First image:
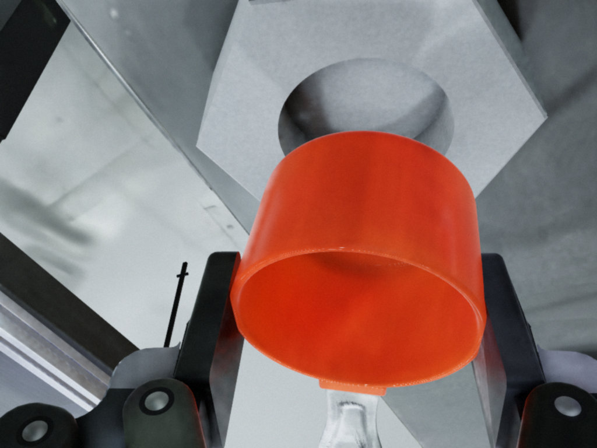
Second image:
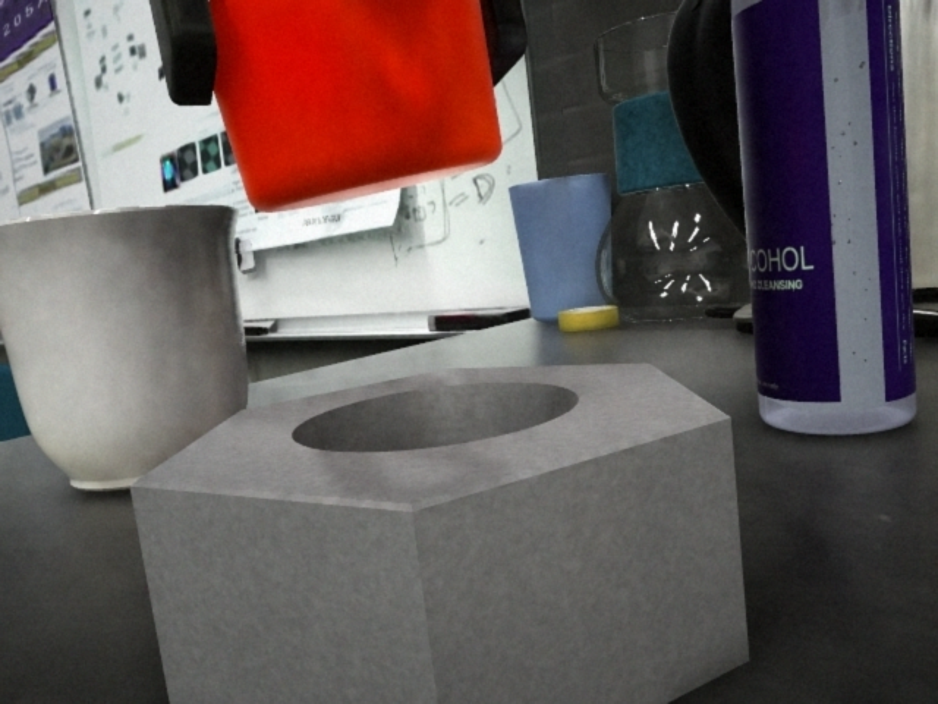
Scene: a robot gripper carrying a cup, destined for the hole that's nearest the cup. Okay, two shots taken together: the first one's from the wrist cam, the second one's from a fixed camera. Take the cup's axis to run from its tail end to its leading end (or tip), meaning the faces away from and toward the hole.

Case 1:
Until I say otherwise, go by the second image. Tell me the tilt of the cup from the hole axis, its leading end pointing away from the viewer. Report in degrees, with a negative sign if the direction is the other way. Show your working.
Leading end at (380, 188)
30 mm back along its center line: (343, 31)
If it were straight, that would be at (359, 31)
The difference has a component of 2.5 px toward the viewer
At about 1.58 px/mm, that's 2.5 / 1.58 = 1.6 mm
Its tail end leans asin(1.6 / 30) = 3° that way, so its leading end points away from the viewer
Final answer: 3
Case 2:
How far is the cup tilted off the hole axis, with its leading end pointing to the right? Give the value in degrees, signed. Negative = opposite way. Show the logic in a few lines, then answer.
Leading end at (380, 188)
30 mm back along its center line: (343, 31)
If it were straight, that would be at (359, 31)
The difference has a component of 15.9 px to the left
At about 5.22 px/mm, that's 15.9 / 5.22 = 3.0 mm
Its tail end leans asin(3.0 / 30) = 6° that way, so its leading end points to the right
Final answer: 6
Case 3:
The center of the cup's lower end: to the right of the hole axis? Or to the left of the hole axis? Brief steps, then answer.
Leading end at (380, 188), hole at (436, 411)
Gap along the axis ≈ 43.6 mm
Pushed straight in, it lands at (408, 402)
Its miss has a component of 25.8 px to the left
Scale that way ≈ 5.06 px/mm
Offset = 25.8 / 5.06 = 5.1 mm
Final answer: left
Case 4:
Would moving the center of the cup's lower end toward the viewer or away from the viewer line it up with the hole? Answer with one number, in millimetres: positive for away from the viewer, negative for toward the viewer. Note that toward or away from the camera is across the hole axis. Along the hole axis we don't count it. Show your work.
The second image: leading end at (380, 188), hole at (436, 411)
The first image: leading end at (368, 204), hole at (365, 133)
Let g be the gap along the axis, d the offset away from the second image's camera, and s the offset to the right in the second image
s ≈ -5.1 mm
In the second image it looks 45.3 mm out along the axis: 0.98 g + 0.2 d = 45.3
In the first image it looks 17.3 mm out along the axis: 0.64 g - 0.71 d + 0.29 s = 17.3
Solving: g = 43.6 mm, d = 12.9 mm
Final answer: -12.9
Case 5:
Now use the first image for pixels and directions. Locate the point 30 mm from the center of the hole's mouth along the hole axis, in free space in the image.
(367, 203)
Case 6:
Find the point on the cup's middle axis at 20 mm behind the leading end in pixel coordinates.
(360, 269)
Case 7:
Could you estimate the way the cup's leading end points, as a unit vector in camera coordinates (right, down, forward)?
[0.16, -0.75, 0.64]
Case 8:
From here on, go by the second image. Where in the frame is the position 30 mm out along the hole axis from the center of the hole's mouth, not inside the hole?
(415, 253)
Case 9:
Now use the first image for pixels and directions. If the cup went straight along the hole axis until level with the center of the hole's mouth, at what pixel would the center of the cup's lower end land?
(364, 96)
